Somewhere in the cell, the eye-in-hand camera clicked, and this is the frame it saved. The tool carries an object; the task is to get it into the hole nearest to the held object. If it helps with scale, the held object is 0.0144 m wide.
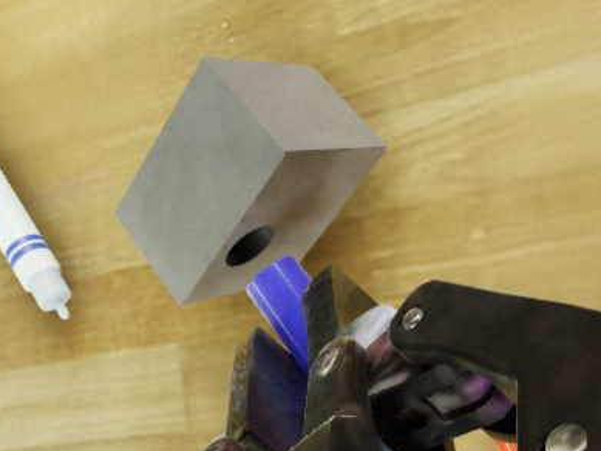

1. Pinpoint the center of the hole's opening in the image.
(250, 246)
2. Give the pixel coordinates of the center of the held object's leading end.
(270, 273)
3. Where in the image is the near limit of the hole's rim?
(243, 236)
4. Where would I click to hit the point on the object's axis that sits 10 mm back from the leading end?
(294, 306)
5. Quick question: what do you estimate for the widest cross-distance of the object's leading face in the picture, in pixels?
59 px
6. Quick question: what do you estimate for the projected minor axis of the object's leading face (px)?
14 px
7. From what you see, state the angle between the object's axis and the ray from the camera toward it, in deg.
75.7°
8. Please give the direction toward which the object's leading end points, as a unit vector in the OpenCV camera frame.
[-0.59, -0.76, 0.28]
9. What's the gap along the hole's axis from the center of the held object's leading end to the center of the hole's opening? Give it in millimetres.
10.5 mm
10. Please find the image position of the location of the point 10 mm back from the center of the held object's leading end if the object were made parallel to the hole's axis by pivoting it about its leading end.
(294, 304)
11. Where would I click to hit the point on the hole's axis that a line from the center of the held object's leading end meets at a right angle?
(274, 276)
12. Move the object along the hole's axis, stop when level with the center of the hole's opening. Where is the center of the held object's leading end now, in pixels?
(246, 242)
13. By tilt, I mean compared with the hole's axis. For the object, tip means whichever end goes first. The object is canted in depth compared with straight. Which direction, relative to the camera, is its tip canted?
Toward the camera
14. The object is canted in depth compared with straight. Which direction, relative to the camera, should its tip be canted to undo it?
Away from the camera
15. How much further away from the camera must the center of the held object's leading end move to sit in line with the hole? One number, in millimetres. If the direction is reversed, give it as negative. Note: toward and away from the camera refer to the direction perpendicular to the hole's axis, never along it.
3.4
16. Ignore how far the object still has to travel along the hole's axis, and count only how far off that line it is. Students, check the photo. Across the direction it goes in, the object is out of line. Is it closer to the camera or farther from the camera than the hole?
Closer
